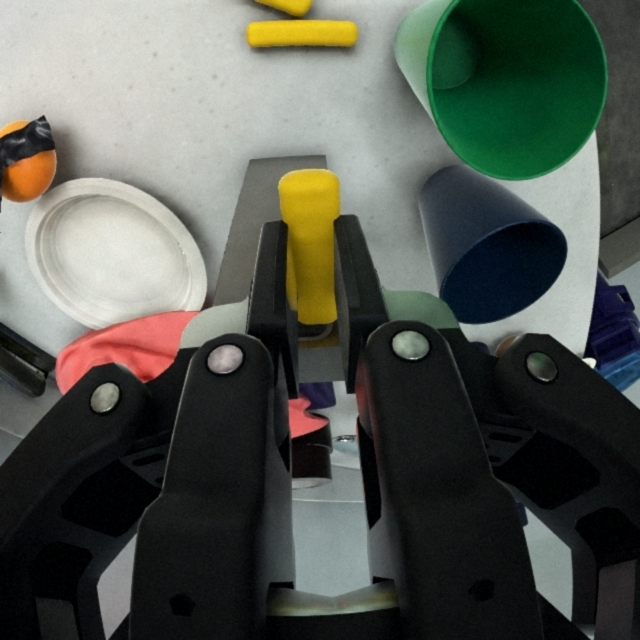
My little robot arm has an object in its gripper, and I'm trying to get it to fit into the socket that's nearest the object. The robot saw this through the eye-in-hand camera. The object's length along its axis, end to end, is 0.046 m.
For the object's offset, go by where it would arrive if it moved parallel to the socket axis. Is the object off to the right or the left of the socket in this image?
The right
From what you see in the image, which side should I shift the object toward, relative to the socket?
The left
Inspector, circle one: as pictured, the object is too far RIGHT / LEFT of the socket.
Right
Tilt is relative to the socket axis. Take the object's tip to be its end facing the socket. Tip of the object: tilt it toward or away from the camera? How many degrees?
Away, 6.2°
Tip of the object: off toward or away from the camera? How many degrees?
Toward, 6.2°
